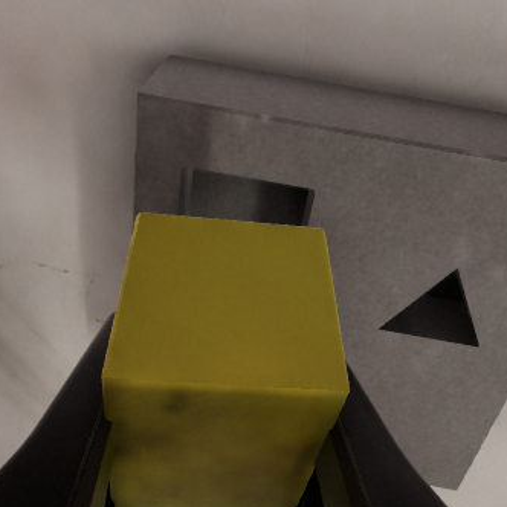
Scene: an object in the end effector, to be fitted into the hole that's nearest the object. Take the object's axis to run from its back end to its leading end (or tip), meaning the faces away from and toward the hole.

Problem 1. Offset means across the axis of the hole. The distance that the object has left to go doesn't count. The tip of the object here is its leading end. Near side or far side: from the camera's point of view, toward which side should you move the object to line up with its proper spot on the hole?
Far side
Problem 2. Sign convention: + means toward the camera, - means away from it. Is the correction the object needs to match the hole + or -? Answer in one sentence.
The correction is -.
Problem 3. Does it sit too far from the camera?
No.
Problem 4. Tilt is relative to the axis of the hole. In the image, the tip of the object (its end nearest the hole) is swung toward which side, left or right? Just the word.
left
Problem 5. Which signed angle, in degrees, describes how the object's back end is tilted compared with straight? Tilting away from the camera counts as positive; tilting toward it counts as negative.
+9°
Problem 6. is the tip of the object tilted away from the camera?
no
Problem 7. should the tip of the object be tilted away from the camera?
yes
